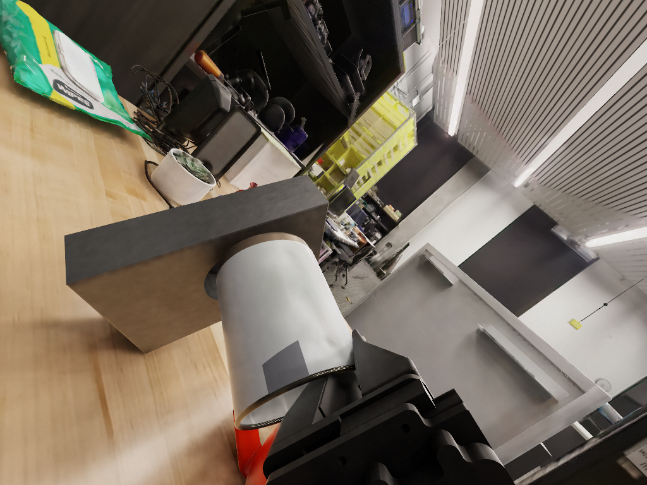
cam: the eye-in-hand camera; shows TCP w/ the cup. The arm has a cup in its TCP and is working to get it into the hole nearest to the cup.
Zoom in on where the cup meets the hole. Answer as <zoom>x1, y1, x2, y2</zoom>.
<zoom>50, 60, 400, 410</zoom>
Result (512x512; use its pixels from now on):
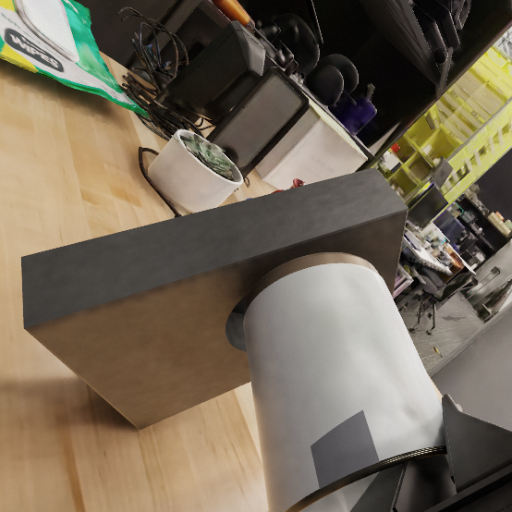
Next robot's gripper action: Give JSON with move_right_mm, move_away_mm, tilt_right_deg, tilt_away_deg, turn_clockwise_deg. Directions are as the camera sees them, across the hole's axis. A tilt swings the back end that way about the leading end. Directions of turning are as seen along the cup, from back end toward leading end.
{"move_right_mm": -12.8, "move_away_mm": 17.2, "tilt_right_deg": 9, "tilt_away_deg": 4, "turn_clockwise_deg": 0}
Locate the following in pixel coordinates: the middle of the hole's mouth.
[294, 311]
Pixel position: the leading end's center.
[315, 297]
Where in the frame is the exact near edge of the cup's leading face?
[296, 254]
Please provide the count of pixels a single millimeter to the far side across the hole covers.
1.0
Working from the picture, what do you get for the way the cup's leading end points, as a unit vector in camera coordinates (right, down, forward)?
[-0.36, -0.72, 0.60]
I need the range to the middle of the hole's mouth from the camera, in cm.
22.9 cm
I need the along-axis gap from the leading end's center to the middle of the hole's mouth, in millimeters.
9 mm
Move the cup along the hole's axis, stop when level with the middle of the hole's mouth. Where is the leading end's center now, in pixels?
[308, 284]
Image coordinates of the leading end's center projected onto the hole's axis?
[300, 324]
